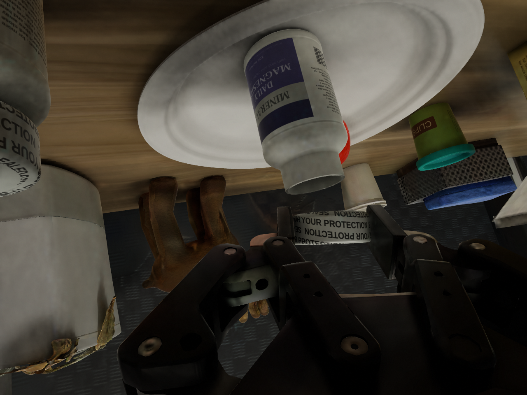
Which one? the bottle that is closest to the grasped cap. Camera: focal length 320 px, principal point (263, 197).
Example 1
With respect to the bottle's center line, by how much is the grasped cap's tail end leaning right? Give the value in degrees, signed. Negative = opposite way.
-11

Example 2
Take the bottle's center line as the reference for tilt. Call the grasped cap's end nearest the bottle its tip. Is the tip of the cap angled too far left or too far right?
Too far right

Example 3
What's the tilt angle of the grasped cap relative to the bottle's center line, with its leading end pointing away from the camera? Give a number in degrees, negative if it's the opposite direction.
-3

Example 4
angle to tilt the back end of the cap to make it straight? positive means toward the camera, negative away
+3°

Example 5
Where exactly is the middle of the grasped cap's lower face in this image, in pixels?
(328, 214)

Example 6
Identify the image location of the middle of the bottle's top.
(315, 185)

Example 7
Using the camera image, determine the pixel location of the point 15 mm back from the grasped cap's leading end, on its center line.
(330, 243)

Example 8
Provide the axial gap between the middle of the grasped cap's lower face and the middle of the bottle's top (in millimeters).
16.5 mm

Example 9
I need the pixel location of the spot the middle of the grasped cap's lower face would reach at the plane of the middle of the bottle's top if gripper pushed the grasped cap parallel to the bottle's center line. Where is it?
(321, 184)
